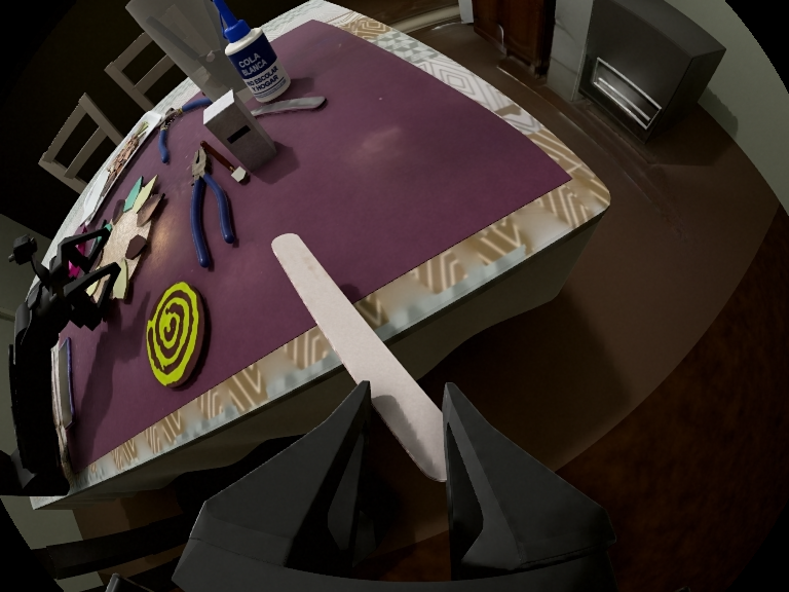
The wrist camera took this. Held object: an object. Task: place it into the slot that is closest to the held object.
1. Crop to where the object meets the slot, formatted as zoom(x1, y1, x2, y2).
zoom(110, 50, 390, 330)
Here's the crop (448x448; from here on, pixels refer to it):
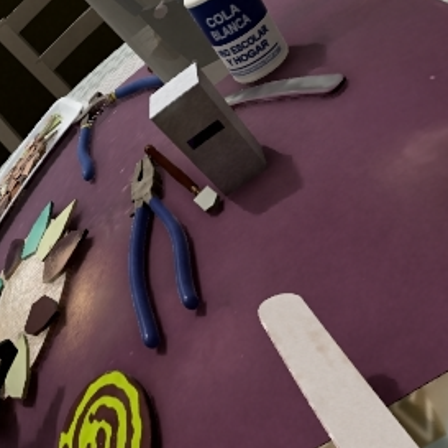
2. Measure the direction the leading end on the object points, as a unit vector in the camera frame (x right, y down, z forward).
[-0.56, -0.58, 0.59]
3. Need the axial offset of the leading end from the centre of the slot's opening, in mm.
156.3 mm
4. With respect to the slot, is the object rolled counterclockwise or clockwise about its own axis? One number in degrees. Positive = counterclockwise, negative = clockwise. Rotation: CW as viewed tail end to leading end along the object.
-26.8
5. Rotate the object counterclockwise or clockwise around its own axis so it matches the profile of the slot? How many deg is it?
counterclockwise, 26.8 deg
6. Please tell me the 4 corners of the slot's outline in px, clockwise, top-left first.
(187, 141), (217, 120), (223, 127), (194, 149)
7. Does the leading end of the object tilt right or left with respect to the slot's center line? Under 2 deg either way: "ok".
left
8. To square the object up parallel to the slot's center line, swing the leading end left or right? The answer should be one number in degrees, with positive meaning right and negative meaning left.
7.2
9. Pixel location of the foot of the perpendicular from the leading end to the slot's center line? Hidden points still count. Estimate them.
(246, 317)
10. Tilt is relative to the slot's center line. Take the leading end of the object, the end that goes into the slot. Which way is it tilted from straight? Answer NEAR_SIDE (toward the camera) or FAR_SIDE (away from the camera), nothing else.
FAR_SIDE
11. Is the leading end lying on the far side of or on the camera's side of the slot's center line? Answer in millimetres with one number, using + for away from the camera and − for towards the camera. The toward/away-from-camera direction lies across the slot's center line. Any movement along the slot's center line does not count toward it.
-5.4
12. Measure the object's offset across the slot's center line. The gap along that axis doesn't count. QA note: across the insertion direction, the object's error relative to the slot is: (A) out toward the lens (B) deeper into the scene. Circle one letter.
A
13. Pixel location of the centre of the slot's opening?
(205, 134)
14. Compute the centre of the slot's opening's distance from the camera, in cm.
33.9 cm
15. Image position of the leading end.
(274, 299)
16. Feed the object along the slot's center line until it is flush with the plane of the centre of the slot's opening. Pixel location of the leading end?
(225, 121)
